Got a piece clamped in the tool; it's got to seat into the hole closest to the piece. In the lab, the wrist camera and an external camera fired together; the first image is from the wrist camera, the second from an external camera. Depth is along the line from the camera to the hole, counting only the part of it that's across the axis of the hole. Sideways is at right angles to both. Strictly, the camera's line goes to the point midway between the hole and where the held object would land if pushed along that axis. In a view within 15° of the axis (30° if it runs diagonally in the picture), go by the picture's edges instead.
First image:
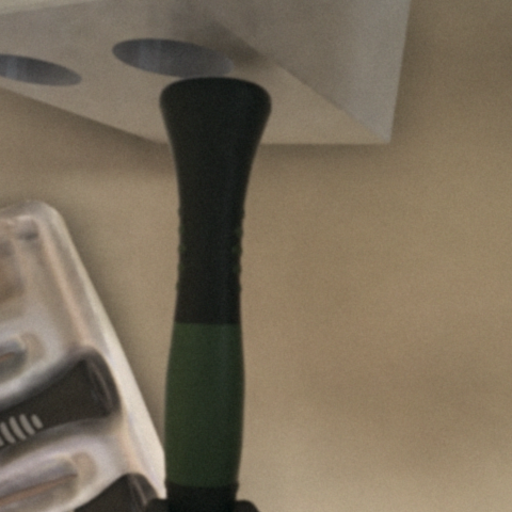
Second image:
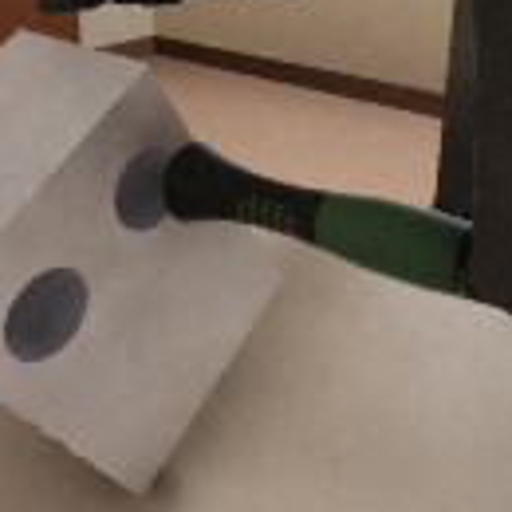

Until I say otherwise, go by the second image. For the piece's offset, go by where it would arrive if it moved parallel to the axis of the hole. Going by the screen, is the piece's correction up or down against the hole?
The correction is down on the screen.

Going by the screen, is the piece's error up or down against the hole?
The error is up on the screen.

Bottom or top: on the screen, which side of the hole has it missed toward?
top

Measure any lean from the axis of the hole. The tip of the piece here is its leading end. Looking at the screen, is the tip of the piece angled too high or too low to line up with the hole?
Too low

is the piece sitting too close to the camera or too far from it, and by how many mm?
too far from the camera, 5.3 mm

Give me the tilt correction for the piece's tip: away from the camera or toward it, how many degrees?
Away from the camera, 2°

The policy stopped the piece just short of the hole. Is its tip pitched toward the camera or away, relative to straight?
Its tip is pitched toward the camera.

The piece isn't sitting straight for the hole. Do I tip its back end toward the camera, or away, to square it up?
Toward
